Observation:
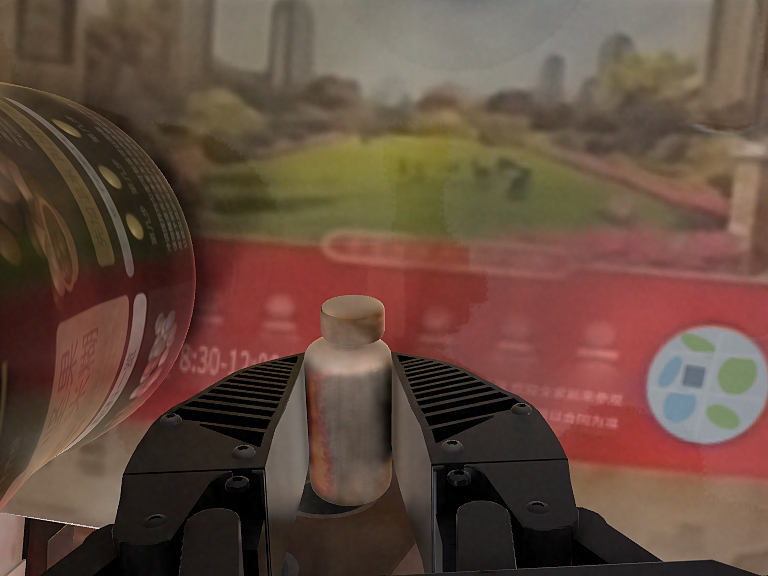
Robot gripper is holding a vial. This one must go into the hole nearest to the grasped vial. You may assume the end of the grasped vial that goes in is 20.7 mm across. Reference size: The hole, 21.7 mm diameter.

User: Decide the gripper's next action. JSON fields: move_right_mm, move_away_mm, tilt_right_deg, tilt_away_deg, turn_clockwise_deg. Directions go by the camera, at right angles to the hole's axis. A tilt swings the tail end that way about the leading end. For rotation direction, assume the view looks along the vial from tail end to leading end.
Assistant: {"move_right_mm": -5.7, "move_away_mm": 5.2, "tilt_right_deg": 0, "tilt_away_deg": 14, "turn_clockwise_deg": 0}
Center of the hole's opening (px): (328, 496)
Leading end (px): (350, 483)
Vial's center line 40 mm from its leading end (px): (348, 340)
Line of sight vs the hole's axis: 67 deg
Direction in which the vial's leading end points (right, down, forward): [0.00, 0.93, 0.37]
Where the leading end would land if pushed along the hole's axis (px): (351, 503)
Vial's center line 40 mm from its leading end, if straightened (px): (348, 327)
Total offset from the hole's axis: 8 mm
